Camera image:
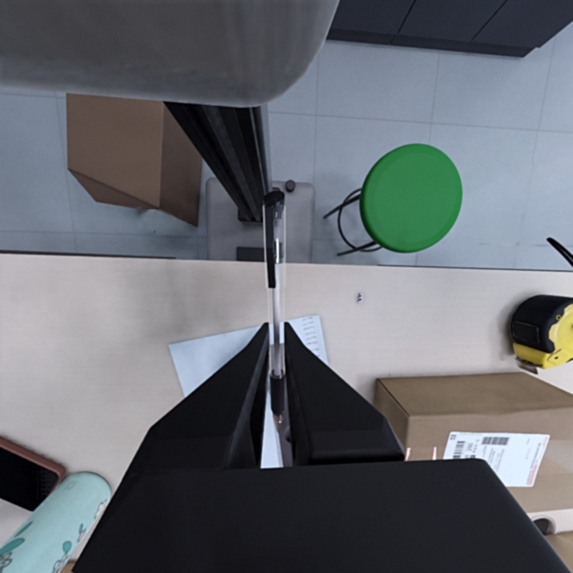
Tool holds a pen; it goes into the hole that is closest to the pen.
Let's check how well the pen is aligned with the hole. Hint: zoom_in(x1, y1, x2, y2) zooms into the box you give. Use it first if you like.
zoom_in(240, 370, 340, 470)
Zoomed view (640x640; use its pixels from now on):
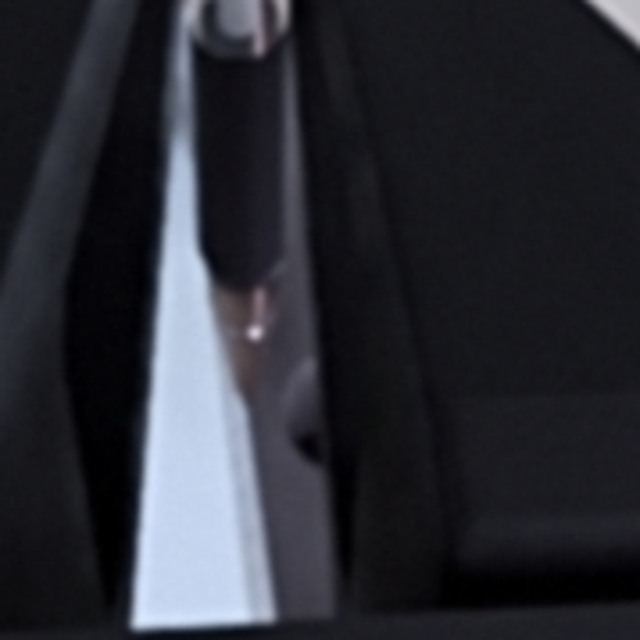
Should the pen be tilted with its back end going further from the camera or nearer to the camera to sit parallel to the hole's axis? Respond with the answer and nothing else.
Nearer
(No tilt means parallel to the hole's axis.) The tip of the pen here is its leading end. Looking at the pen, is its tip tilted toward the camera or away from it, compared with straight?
toward
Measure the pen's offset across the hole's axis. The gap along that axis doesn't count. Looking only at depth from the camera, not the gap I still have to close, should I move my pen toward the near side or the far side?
Toward the far side.
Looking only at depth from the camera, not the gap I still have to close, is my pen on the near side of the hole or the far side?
It's on the near side.
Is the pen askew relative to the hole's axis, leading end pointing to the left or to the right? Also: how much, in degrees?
Right, 3°
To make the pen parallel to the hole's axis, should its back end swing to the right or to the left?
Right
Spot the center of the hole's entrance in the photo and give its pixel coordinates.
[330, 409]
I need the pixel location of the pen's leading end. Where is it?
[246, 405]
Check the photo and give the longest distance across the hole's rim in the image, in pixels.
116 px
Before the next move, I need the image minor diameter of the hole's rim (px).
96 px
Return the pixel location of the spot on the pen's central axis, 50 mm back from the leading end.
[239, 49]
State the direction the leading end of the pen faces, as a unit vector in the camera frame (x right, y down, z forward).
[0.00, 0.96, 0.26]
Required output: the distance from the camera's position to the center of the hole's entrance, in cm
17.5 cm
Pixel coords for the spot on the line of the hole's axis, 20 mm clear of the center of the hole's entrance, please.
[338, 319]
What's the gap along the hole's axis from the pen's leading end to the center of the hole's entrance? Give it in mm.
1 mm
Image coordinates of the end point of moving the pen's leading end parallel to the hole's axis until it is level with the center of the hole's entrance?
[245, 411]
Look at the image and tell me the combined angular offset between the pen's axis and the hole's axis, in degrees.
13°
